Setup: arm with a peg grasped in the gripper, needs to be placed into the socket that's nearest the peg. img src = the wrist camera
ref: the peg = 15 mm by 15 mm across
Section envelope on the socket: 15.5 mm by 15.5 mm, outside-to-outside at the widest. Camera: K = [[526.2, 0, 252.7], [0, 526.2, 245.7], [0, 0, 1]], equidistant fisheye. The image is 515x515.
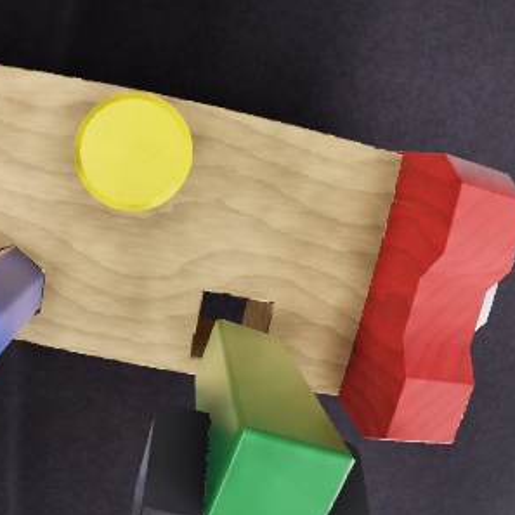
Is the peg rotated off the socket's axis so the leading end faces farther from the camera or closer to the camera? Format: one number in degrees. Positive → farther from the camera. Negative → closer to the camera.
5.2

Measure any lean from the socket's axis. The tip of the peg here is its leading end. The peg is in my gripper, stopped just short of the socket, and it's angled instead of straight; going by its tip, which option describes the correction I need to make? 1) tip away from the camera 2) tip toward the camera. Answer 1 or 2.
2

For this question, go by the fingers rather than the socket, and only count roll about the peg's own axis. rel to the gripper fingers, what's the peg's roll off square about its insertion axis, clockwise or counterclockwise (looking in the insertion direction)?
clockwise

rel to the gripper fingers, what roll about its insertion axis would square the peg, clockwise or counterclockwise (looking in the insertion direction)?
counterclockwise

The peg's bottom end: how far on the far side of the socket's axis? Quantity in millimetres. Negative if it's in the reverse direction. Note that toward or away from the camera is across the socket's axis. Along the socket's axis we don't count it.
4.9

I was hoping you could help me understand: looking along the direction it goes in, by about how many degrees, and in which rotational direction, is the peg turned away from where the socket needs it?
8.0° clockwise

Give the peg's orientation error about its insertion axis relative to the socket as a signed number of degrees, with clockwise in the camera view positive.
8.0°

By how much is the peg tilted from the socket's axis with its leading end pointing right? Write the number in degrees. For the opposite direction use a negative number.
0.2

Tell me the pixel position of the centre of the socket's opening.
(231, 330)

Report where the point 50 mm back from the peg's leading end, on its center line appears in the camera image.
(273, 479)

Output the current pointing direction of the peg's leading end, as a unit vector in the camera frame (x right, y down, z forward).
[-0.11, -0.10, 0.99]

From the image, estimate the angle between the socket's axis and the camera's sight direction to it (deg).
20.5 deg

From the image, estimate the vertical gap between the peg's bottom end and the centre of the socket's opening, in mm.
5.0 mm

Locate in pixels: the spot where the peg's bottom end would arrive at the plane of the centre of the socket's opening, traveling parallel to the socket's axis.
(235, 350)

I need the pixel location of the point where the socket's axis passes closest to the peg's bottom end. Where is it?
(233, 338)
